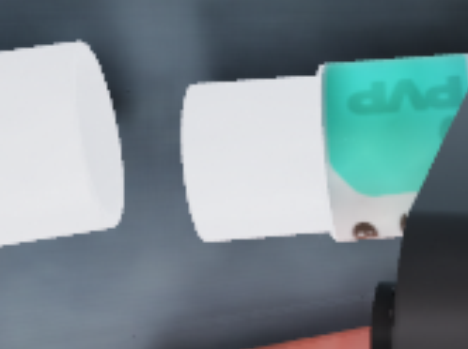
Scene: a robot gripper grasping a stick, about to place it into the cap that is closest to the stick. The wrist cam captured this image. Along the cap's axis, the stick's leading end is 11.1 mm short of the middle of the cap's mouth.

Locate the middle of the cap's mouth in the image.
(99, 134)
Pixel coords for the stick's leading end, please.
(199, 163)
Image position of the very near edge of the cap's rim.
(80, 135)
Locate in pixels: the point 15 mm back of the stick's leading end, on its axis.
(318, 153)
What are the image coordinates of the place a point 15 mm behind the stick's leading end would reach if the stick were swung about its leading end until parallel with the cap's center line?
(318, 145)
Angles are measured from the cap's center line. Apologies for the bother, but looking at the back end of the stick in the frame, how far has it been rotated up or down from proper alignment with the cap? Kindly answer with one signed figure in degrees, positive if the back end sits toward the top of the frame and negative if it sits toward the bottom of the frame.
-4.3°
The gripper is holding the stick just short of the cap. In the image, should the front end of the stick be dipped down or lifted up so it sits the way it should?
down
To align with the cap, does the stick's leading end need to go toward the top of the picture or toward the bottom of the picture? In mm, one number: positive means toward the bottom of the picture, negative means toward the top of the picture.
-5
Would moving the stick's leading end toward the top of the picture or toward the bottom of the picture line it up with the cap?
Up
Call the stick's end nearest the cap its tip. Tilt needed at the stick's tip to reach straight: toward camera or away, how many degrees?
Toward, 4.1°
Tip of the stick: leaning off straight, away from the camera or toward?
Away
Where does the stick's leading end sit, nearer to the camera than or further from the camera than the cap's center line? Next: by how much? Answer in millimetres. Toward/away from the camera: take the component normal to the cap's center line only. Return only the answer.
1 mm further
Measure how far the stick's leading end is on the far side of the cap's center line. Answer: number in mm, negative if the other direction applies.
+1
